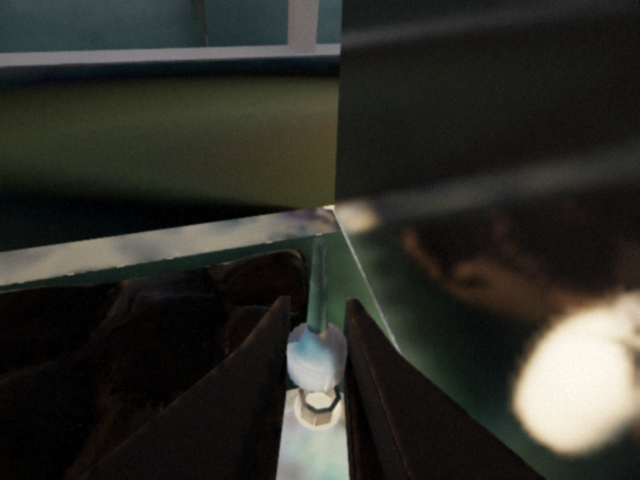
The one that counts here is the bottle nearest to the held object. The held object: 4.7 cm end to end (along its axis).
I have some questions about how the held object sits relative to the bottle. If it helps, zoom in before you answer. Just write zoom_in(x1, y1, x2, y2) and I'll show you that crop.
zoom_in(240, 230, 440, 430)
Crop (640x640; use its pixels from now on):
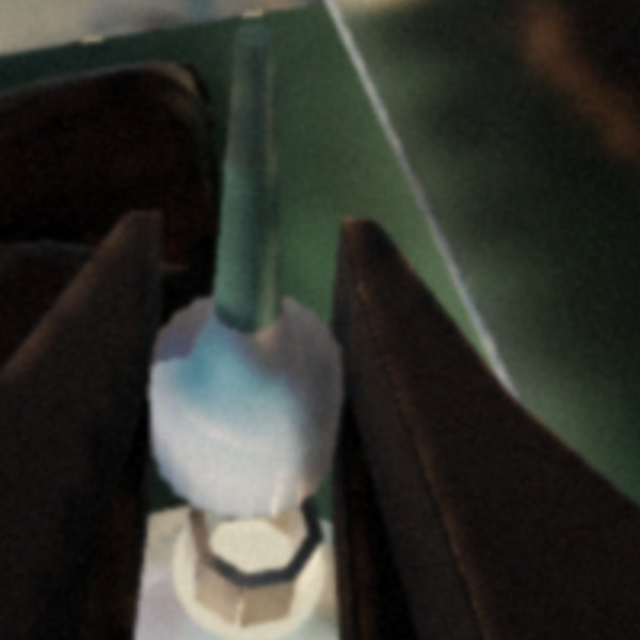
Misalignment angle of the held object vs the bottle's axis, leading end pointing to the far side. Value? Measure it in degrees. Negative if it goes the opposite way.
1
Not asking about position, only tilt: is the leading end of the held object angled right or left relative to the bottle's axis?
Right
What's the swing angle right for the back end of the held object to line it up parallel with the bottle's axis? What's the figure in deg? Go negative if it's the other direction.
3
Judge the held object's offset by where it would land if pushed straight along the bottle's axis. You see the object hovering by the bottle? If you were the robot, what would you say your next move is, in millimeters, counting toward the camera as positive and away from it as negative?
+1 mm
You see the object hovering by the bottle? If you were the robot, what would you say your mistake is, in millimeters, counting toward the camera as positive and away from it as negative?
-1 mm
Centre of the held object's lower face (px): (244, 432)
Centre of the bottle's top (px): (255, 523)
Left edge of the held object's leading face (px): (150, 420)
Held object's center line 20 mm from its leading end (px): (247, 291)
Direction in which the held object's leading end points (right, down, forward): [-0.02, 0.73, 0.68]
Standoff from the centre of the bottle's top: 12 mm
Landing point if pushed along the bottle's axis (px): (234, 504)
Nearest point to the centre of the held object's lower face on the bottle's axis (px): (266, 451)
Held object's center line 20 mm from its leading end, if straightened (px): (263, 290)
